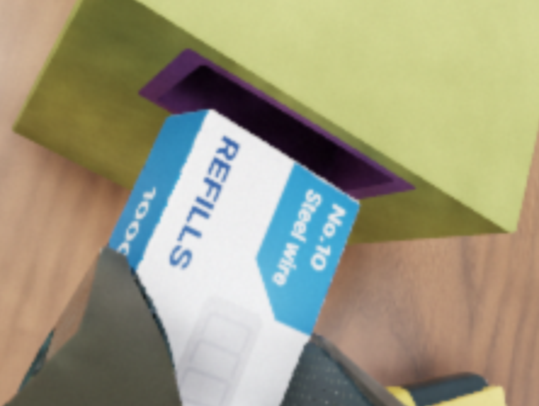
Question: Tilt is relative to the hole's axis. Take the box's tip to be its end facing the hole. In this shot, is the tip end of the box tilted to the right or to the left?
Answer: It's tilted to the right.
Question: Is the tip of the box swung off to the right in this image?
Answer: Yes.
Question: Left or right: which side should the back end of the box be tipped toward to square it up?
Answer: Right
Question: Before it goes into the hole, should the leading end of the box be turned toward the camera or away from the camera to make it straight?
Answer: away
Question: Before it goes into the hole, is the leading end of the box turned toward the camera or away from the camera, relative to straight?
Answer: toward
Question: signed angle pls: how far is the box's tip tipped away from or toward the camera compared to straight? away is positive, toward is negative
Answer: -6°
